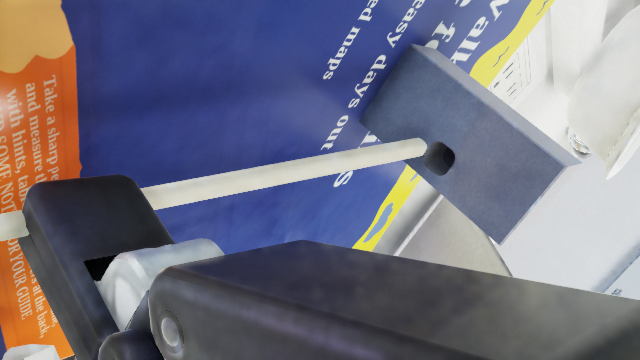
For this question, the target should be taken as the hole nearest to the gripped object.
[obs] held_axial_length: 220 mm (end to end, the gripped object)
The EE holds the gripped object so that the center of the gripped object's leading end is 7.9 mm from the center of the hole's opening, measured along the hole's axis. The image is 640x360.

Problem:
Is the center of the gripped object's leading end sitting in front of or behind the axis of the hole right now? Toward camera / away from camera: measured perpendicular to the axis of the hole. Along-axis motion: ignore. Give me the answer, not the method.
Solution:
behind
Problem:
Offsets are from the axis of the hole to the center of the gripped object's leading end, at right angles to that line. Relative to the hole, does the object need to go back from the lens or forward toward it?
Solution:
Forward toward the lens, 2.7 mm.
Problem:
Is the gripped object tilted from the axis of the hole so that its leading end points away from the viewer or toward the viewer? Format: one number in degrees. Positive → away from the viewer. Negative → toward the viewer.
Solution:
-10
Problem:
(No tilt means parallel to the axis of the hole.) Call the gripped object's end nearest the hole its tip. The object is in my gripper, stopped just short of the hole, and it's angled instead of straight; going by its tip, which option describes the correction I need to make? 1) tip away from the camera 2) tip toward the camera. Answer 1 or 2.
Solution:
1
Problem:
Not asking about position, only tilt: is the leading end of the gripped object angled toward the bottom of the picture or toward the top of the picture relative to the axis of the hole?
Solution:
up
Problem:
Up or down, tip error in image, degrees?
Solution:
Up 3°
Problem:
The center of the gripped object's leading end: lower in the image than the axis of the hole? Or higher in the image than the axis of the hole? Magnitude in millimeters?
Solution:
4.5 mm higher
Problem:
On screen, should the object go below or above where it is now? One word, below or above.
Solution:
below
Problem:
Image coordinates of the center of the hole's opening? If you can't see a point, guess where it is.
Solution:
(438, 158)
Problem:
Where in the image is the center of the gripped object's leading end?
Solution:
(419, 146)
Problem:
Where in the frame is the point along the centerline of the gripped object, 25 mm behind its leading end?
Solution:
(371, 156)
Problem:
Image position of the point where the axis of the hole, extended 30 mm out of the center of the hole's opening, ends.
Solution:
(397, 163)
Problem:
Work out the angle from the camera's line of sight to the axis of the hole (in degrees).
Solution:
23
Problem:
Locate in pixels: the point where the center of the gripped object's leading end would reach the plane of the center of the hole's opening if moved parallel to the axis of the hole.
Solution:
(429, 145)
